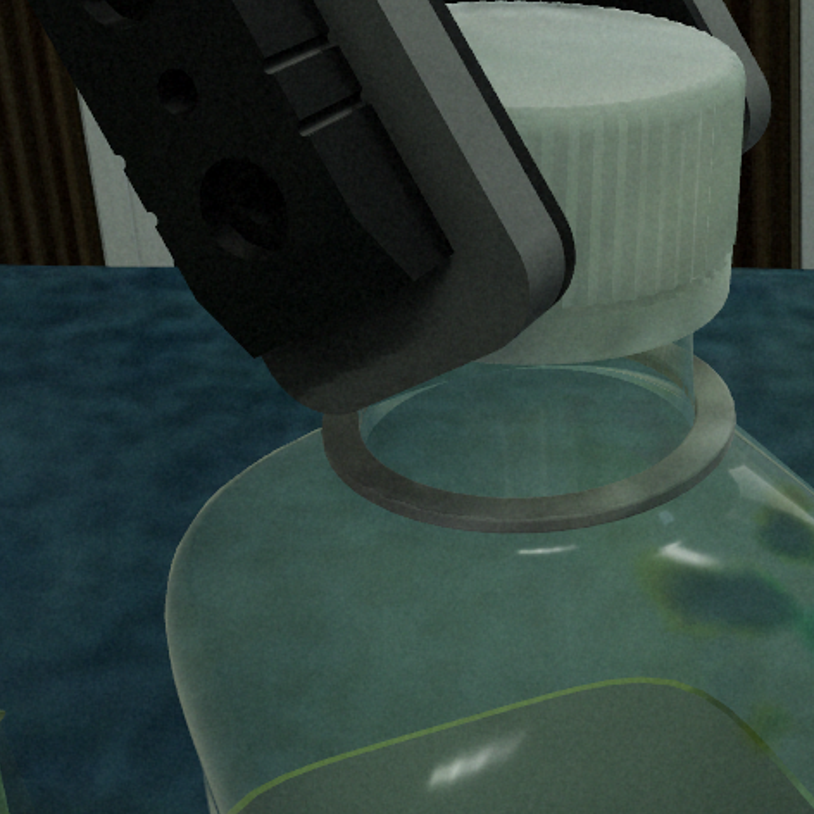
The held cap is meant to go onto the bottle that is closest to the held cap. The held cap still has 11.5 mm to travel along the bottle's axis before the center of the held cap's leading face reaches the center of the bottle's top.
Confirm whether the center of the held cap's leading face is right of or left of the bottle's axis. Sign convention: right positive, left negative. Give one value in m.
-0.0002
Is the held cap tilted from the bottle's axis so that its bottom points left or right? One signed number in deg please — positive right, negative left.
-5
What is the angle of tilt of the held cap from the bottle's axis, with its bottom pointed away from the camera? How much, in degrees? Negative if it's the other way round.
-1
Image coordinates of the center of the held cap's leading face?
(512, 272)
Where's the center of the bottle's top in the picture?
(524, 407)
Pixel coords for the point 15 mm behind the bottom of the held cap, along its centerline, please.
(517, 81)
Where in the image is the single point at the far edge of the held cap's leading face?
(506, 198)
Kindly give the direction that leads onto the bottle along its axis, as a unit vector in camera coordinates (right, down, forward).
[0.10, 0.93, 0.35]
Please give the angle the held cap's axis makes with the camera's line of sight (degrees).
67°
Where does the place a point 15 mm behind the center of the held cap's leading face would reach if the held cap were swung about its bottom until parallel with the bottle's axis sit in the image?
(498, 83)
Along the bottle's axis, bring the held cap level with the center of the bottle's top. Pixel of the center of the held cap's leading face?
(521, 407)
